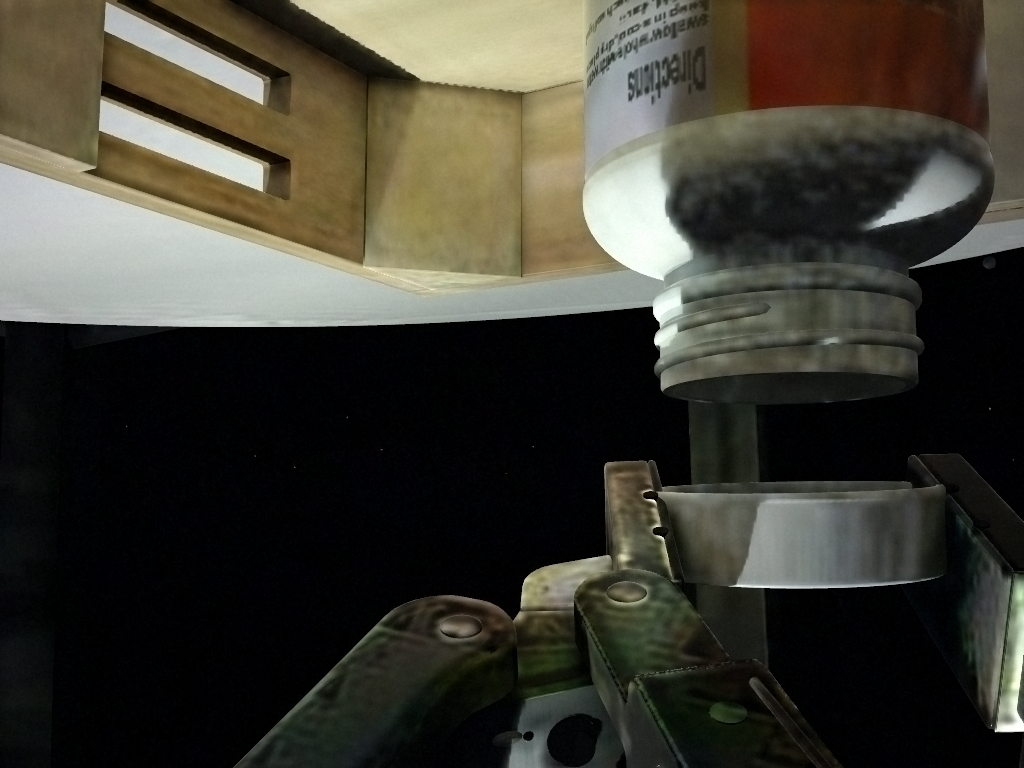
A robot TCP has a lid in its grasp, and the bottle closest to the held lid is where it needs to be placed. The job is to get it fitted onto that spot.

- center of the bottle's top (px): (786, 389)
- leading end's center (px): (790, 486)
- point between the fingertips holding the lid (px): (776, 521)
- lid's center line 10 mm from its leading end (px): (793, 559)
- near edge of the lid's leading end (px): (791, 493)
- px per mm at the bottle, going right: 7.4
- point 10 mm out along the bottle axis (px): (789, 461)
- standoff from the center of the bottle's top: 13.4 mm
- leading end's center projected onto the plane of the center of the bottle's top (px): (787, 390)
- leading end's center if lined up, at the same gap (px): (789, 486)
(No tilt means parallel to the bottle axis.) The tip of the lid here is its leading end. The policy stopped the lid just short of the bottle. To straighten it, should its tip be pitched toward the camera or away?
Its tip should be pitched away from the camera.
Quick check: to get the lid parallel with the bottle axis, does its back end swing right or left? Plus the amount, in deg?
0°
